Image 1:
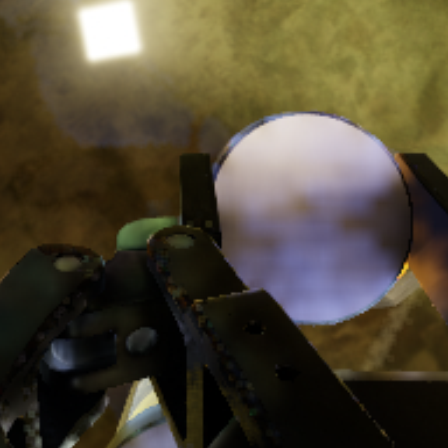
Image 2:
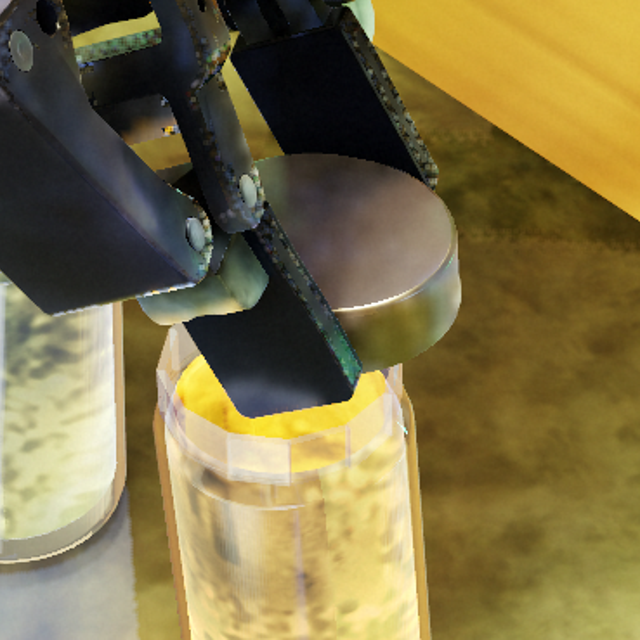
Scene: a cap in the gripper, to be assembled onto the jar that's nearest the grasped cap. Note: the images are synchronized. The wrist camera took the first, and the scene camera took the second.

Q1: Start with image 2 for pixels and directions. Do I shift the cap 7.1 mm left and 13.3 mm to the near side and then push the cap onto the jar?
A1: Not yet. Tilt the cap's back end 3° to the near side, pivoting on its leading end. Then make that move, and guide it straight on.
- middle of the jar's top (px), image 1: (360, 223)
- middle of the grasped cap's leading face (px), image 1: (299, 211)
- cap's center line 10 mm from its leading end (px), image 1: (306, 212)
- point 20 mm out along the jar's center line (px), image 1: (386, 228)
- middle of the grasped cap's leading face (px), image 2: (321, 291)
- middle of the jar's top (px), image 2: (279, 360)
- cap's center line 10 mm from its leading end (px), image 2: (322, 243)
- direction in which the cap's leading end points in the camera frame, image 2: [-0.01, 0.82, 0.57]
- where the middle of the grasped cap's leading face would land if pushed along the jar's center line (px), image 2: (321, 305)
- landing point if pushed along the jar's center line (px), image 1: (297, 210)

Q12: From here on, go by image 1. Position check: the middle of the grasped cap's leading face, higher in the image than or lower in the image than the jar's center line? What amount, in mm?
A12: higher, 3.0 mm

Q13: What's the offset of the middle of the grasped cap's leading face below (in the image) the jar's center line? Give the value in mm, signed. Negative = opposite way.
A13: -3.0
